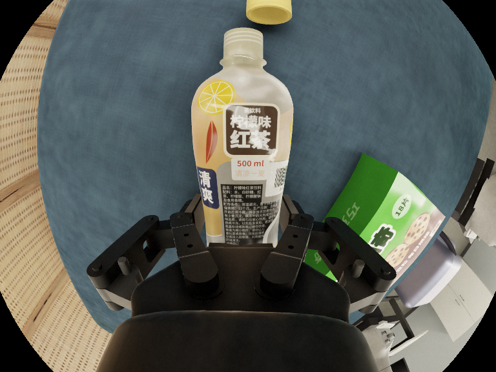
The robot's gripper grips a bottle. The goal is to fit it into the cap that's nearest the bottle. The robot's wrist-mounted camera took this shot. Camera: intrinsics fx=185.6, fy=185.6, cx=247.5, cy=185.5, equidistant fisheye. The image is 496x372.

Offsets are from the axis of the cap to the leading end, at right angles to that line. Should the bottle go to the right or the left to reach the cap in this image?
The right

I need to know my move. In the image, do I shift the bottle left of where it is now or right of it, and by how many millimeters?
Right of it, 17.0 mm

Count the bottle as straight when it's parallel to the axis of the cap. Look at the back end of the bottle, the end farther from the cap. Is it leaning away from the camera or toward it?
Toward it
